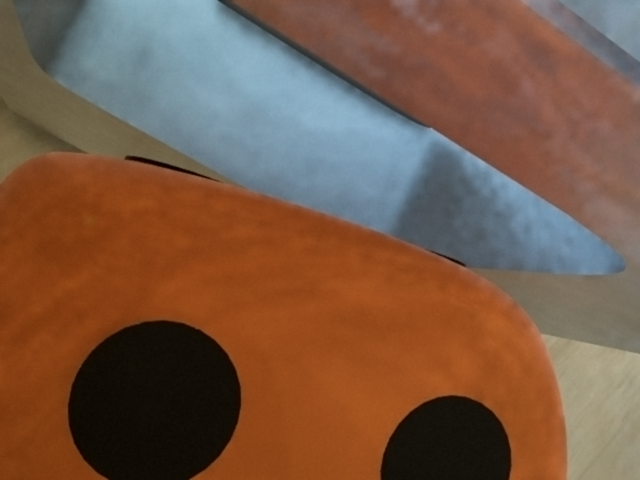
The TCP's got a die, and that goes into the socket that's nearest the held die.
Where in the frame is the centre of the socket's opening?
x=271, y=150
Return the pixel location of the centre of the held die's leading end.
x=279, y=216
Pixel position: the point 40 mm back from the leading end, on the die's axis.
x=208, y=454
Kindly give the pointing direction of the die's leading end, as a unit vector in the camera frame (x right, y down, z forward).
[0.28, -0.96, 0.07]
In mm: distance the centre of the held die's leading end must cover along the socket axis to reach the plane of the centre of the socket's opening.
8.1 mm
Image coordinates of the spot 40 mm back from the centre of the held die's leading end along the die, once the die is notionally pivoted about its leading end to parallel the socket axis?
x=166, y=443
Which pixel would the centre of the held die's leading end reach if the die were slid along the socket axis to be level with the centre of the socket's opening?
x=301, y=173
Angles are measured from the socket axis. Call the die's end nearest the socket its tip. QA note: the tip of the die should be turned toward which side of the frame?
Right
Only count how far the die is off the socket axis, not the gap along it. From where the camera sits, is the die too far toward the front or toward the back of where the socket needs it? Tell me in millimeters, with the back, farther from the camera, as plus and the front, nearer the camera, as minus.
+5.2 mm
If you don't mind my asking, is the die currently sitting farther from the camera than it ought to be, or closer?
farther
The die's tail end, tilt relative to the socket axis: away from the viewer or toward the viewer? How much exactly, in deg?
away, 4 degrees
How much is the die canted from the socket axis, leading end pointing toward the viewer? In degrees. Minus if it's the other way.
4
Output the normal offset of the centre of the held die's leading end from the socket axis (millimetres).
8.0 mm
